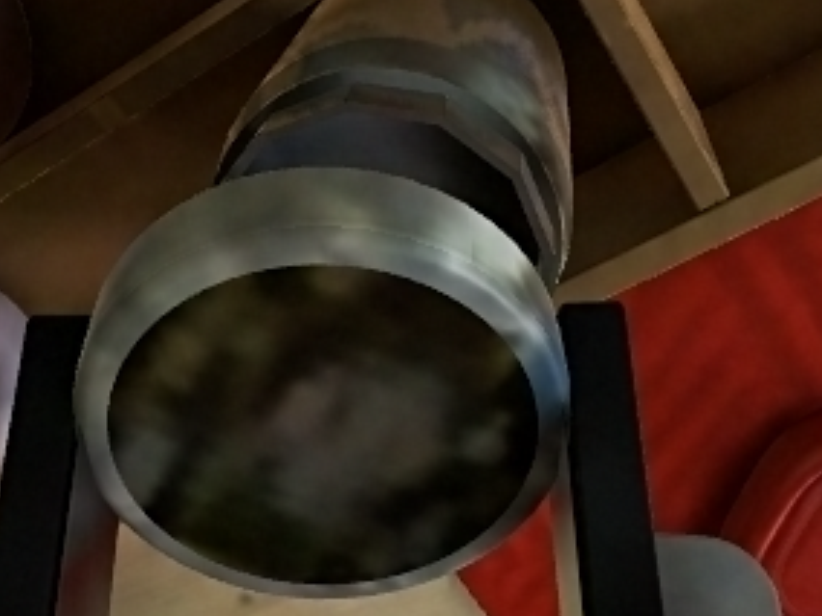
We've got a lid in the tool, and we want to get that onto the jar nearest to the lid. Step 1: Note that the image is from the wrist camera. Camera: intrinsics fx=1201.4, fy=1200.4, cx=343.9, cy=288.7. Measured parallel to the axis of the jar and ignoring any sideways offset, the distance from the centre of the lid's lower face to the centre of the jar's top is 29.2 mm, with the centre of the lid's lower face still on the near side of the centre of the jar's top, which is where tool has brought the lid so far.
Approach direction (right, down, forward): [0.14, -0.46, 0.88]
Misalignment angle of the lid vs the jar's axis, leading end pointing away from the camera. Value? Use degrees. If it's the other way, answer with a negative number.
-7
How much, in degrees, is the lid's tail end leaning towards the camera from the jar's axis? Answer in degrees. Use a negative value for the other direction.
-7
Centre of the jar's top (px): x=374, y=270
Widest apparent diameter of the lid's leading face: 471 px
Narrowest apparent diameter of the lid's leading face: 364 px
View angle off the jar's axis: 28 degrees
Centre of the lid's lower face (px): x=326, y=369
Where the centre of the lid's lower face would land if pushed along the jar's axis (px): x=359, y=258
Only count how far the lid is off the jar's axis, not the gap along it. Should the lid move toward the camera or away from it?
away
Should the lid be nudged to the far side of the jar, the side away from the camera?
Yes
